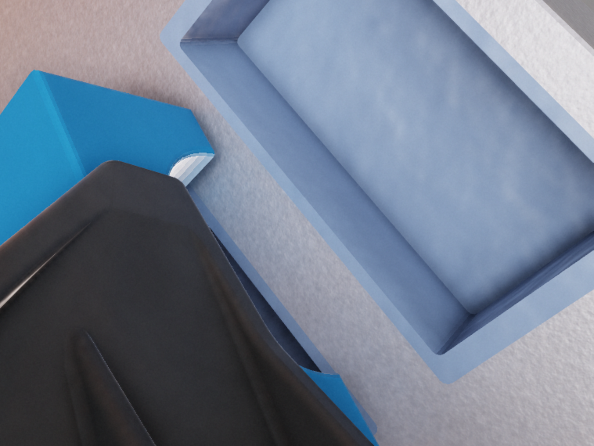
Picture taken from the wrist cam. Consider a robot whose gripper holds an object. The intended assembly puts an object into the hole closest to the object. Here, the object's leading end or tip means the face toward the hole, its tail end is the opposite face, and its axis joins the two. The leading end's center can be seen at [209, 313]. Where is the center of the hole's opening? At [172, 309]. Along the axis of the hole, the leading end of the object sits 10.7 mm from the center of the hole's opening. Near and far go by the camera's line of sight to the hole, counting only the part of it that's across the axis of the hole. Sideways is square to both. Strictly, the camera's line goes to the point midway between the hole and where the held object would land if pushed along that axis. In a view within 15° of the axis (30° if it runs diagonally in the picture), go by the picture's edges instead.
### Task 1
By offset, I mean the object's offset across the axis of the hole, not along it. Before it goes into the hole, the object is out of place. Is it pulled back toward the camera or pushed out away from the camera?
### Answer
Pulled back

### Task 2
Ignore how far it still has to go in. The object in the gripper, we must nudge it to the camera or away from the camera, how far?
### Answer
Away from the camera, 15.3 mm.

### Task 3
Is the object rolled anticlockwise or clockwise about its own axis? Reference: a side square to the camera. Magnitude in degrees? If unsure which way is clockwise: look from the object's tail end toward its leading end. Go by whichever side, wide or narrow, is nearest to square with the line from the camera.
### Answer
Anticlockwise, 32.5°
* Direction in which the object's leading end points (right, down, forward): [0.69, 0.14, 0.71]

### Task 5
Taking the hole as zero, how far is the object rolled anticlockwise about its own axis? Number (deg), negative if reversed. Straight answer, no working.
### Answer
0.9

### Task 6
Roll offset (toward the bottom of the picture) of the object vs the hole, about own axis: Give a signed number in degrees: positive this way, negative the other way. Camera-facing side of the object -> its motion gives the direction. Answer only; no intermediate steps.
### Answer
-0.9
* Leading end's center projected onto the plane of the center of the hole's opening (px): [245, 293]

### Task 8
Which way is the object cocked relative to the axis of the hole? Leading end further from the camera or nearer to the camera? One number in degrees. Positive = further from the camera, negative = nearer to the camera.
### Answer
-0.7

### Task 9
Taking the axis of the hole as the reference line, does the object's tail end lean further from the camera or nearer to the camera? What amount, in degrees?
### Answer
Further, 0.7°

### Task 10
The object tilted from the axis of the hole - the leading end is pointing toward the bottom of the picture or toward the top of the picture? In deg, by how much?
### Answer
Down, 18.8°

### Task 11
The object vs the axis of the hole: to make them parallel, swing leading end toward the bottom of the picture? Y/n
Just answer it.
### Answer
No
